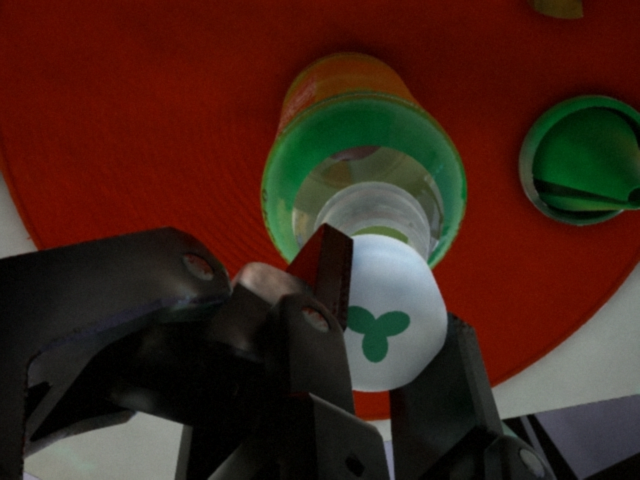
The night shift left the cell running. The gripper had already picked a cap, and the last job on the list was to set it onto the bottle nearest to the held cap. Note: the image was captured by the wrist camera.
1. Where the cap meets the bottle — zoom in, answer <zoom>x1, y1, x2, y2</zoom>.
<zoom>200, 120, 470, 390</zoom>
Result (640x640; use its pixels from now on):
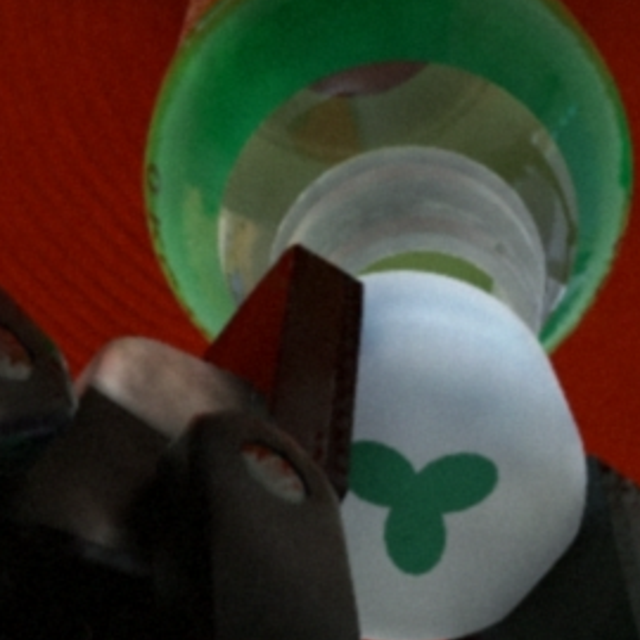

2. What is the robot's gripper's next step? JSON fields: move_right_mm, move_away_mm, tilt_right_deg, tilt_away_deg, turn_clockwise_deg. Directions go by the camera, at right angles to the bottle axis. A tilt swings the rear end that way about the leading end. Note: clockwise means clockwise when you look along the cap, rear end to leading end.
{"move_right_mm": 3.5, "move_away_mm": 2.0, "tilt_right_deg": -1, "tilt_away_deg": 2, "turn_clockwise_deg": 0}

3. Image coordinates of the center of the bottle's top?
(420, 342)

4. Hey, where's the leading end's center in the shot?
(398, 419)

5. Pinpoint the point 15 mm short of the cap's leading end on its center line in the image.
(411, 490)

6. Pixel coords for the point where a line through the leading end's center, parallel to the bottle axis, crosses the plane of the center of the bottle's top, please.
(384, 331)

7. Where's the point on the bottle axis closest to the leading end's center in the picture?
(438, 431)
